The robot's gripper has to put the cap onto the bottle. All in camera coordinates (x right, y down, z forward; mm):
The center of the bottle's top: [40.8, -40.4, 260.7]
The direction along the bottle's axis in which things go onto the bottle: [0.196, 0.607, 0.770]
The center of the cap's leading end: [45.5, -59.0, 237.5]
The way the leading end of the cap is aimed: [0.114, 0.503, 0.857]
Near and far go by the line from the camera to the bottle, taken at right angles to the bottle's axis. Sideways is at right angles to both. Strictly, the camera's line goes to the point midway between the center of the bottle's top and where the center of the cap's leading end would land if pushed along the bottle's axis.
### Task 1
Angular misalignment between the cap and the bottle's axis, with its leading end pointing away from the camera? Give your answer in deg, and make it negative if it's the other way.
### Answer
8
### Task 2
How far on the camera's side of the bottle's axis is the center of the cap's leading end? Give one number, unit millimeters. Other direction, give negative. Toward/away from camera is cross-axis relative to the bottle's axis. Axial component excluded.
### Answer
-1
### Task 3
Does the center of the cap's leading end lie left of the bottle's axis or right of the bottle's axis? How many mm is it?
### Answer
10 mm right
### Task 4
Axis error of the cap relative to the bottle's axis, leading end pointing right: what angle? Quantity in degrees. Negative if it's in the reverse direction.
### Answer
-5
